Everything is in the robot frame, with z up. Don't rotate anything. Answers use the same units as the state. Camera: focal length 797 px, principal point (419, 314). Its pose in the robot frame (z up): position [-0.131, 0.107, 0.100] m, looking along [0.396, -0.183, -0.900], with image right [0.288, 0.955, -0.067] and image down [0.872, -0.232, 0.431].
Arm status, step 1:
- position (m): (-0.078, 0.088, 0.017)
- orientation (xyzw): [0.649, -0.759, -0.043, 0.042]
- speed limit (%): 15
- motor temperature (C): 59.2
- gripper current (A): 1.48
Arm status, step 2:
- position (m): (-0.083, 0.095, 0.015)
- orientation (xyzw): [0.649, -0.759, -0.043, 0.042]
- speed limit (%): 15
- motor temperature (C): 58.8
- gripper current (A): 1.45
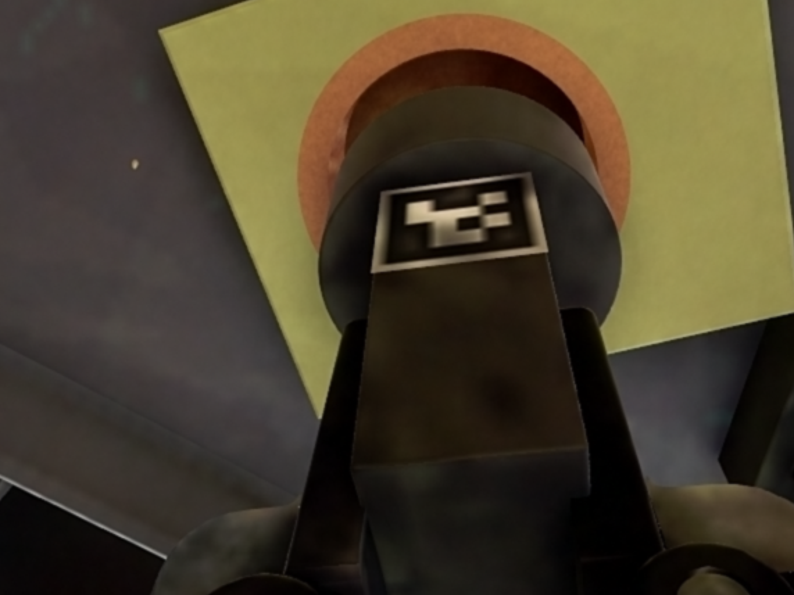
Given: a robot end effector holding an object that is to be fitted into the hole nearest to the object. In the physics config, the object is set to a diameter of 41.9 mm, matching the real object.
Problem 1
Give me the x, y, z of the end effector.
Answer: (-0.083, 0.095, 0.015)
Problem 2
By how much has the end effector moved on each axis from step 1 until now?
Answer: (-0.005, 0.007, -0.002)
